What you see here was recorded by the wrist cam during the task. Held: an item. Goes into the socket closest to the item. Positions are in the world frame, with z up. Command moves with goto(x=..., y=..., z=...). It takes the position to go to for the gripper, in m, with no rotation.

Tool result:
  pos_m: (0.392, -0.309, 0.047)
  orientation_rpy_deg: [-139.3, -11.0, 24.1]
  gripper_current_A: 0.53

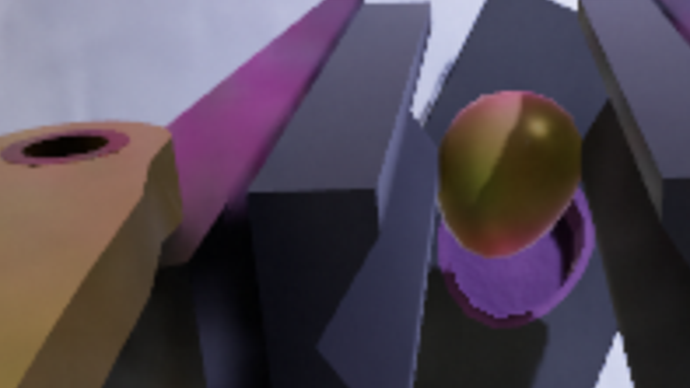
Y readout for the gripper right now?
-0.309 m
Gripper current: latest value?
0.53 A
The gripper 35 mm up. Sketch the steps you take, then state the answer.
Now at (0.392, -0.309, 0.047)
Move by (0.000, 0.000, 0.035)
x: 0.392 + 0.000 = 0.392
y: -0.309 + 0.000 = -0.309
z: 0.047 + 0.035 = 0.082
=> goto(x=0.392, y=-0.309, z=0.082)
